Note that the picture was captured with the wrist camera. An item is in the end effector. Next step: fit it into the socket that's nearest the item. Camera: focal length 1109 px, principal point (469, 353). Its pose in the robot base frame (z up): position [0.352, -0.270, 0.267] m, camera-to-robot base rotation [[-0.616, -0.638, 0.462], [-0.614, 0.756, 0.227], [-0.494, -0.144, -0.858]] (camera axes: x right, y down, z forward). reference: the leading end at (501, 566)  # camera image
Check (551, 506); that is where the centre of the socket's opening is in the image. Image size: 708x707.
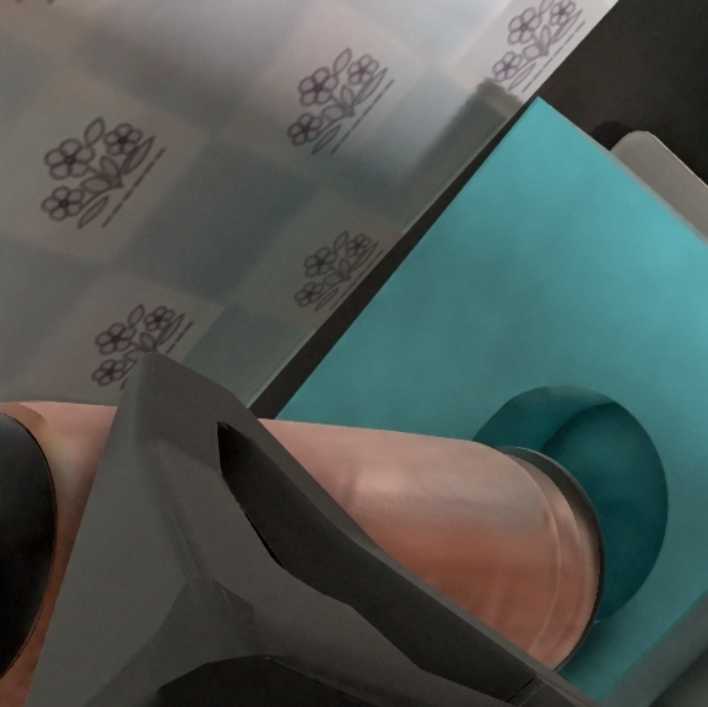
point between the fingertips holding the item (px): (89, 476)
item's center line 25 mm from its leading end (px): (429, 564)
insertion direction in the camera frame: [0.49, 0.14, 0.86]
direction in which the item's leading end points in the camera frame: [0.54, 0.17, 0.82]
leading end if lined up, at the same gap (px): (539, 506)
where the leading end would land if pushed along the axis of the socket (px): (514, 565)
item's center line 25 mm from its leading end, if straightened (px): (435, 569)

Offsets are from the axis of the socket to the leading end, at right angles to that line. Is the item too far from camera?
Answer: Yes

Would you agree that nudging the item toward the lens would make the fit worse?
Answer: No

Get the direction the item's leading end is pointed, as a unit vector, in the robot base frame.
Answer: [-0.06, -0.02, -1.00]

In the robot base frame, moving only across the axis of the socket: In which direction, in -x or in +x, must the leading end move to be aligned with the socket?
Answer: +x

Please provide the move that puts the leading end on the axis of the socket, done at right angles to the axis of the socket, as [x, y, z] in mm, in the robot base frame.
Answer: [2.3, -14.1, 0.0]

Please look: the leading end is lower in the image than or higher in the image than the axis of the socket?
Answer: lower

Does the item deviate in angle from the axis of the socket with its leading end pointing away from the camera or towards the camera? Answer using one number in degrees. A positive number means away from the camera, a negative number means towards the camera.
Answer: -3

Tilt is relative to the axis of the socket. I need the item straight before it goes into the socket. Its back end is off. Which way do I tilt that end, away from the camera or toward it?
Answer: Toward the camera.

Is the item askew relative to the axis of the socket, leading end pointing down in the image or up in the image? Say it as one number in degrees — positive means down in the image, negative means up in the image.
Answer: 2

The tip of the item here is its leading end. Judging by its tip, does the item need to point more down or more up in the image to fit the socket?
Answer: up

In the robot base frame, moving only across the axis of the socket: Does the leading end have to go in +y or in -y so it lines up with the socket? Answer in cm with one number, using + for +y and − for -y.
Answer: -1.41
